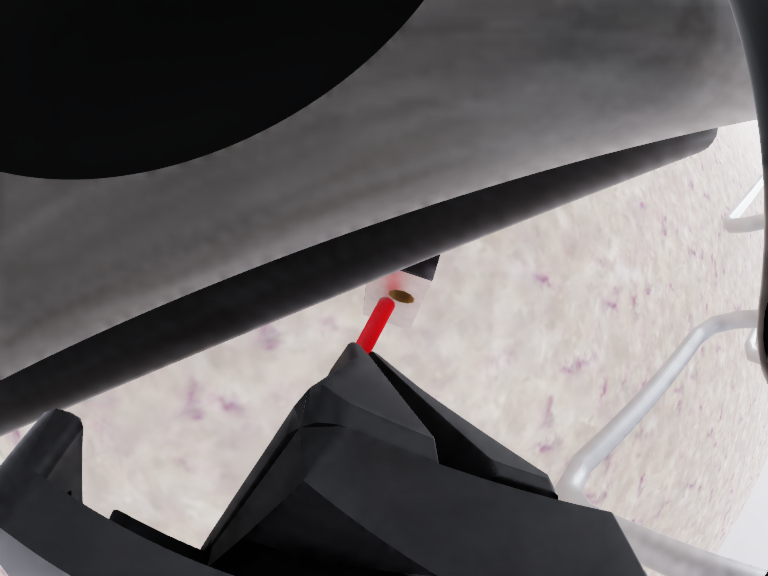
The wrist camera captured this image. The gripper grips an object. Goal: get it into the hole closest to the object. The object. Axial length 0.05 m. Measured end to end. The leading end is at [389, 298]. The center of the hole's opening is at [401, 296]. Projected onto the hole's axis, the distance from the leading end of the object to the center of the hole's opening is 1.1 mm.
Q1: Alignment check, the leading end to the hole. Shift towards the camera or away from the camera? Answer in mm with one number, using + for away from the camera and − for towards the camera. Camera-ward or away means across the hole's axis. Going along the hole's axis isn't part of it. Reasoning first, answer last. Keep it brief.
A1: Leading end at [389, 298], hole at [401, 296]
Gap along the axis ≈ 1.1 mm
Pushed straight in, it lands at [390, 296]
Its miss has a component of 3.2 px away from the camera
Scale that way ≈ 1.2 px/mm
Offset = 3.2 / 1.2 = 2.7 mm
Answer: -2.7
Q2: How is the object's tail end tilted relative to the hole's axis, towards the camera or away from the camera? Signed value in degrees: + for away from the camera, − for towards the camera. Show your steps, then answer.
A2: If it were straight, the object would be seen about 65° from end-on
It's seen about 73° from end-on
Its tail end leans 73 - 65 = 8° away from the camera, so its leading end points towards the camera
Answer: 8
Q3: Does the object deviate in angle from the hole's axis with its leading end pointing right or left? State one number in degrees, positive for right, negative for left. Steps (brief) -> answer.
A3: Leading end at [389, 298]
10 mm back along its center line: [376, 322]
If it were straight, that would be at [380, 323]
The difference has a component of 4.3 px left
At about 2.86 px/mm, that's 4.3 / 2.86 = 1.5 mm
Its tail end leans asin(1.5 / 10) = 9° that way, so its leading end points right
Answer: 9
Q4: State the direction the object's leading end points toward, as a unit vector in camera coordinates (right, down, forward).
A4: [0.46, -0.84, 0.31]
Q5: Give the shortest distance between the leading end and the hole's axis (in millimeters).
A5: 4.6
